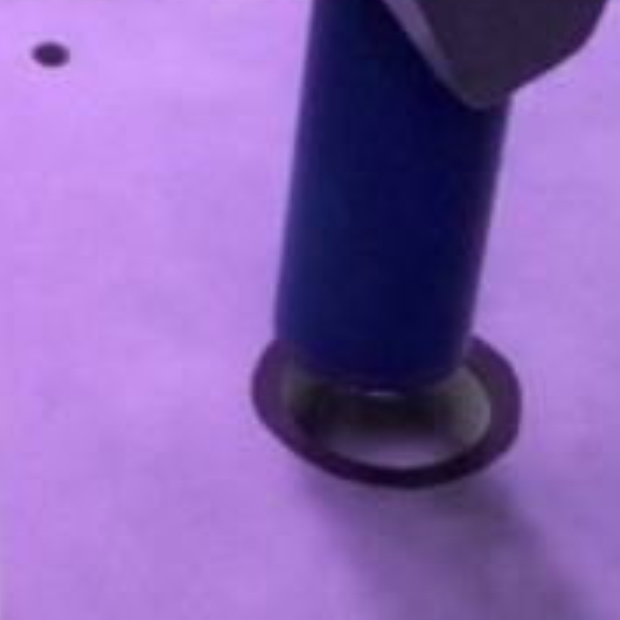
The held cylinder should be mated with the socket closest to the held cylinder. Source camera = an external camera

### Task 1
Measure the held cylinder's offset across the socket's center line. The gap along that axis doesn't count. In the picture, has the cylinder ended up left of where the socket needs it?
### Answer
Yes
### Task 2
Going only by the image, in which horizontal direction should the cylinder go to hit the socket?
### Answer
Rightward
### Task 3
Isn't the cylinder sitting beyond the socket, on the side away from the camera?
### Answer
No
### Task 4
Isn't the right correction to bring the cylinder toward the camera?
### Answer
No
